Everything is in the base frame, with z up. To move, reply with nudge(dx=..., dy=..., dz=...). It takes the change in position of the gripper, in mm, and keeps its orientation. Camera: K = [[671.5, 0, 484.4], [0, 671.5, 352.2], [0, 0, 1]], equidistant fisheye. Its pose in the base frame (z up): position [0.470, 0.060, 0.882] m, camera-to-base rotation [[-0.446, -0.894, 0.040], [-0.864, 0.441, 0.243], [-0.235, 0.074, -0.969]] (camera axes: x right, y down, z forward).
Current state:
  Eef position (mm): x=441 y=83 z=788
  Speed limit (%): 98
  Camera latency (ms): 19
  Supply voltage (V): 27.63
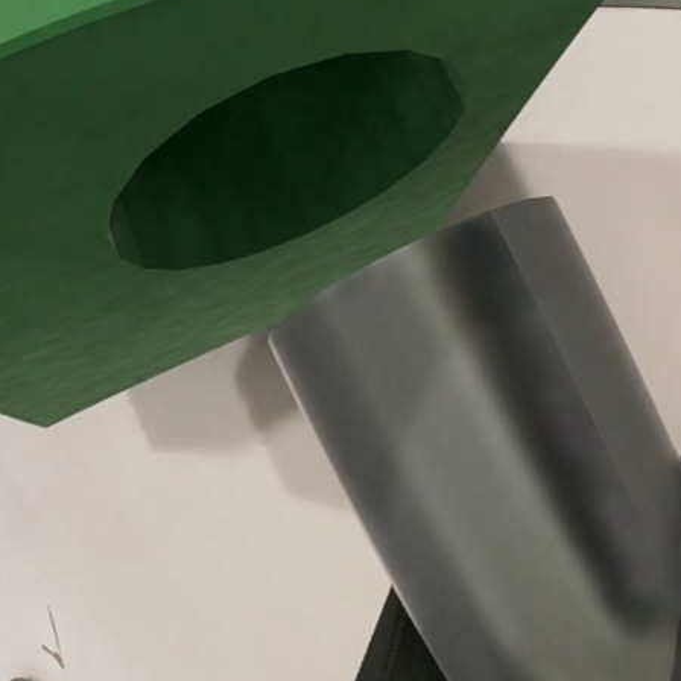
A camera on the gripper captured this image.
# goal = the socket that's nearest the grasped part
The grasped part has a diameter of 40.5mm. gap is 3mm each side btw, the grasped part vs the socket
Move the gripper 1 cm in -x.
nudge(dx=-10, dy=0, dz=0)
